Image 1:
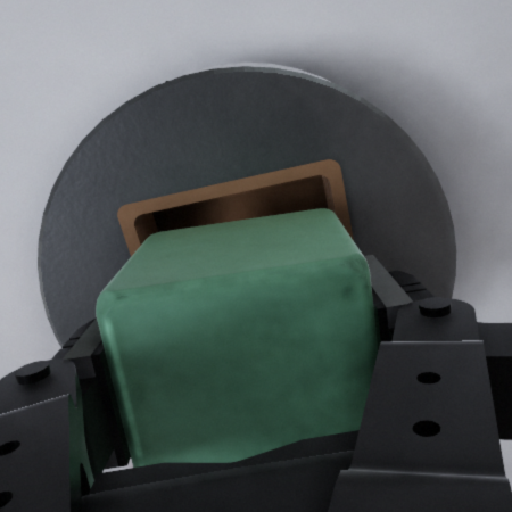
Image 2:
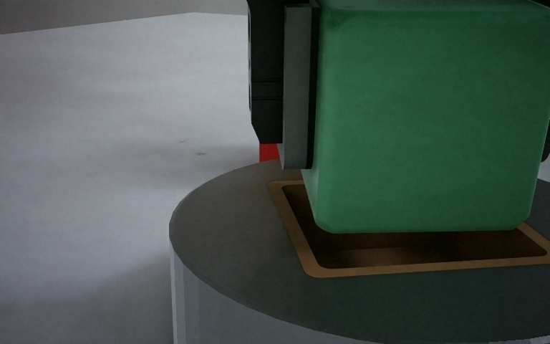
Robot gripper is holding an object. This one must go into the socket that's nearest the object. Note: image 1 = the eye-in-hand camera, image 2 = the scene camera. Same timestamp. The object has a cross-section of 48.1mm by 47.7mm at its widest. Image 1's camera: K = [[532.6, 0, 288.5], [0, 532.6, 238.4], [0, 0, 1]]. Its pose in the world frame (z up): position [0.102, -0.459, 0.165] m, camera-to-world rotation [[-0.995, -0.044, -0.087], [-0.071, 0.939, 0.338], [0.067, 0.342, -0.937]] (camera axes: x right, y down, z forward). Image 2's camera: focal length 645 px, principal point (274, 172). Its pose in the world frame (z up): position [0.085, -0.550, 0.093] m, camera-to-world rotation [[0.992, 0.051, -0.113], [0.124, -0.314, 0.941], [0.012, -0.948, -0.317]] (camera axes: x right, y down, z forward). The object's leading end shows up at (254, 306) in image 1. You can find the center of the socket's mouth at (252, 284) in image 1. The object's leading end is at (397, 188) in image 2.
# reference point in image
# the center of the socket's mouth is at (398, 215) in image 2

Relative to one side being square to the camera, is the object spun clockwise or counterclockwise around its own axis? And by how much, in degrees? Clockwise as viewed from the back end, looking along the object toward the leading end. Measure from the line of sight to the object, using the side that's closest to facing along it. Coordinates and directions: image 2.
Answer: 17° counterclockwise
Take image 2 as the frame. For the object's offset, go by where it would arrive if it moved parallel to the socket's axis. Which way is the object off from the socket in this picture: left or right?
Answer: left
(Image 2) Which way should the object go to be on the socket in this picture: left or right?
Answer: right
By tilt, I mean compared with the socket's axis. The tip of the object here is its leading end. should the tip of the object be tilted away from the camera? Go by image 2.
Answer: no
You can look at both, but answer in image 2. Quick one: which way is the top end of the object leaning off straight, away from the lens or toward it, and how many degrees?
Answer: Toward the lens, 6°
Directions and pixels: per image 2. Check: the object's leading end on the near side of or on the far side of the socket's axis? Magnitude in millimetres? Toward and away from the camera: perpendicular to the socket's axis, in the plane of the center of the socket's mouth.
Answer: 3.2 mm to the far side
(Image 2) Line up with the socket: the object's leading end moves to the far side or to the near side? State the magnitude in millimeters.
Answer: 3.2 mm to the near side
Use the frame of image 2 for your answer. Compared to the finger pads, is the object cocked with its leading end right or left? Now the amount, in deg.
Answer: 1° left
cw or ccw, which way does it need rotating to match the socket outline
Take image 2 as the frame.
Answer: ccw
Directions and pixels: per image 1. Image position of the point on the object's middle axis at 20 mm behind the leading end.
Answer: (253, 338)
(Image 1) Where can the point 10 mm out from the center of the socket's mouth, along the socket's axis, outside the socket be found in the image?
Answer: (252, 301)
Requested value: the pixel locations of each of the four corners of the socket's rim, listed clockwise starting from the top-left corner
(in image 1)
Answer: (131, 216), (328, 172), (360, 345), (186, 383)
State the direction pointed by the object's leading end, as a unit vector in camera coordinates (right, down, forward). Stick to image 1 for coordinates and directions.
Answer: [-0.05, -0.24, 0.97]
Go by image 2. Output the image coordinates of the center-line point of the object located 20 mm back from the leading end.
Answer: (405, 112)
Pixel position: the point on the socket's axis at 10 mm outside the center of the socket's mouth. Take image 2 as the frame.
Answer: (401, 178)
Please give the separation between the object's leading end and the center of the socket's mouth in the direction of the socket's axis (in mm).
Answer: 6.2
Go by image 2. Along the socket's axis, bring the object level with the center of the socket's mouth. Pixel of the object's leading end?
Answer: (395, 210)
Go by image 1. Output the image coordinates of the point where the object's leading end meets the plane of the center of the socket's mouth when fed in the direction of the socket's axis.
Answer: (254, 295)
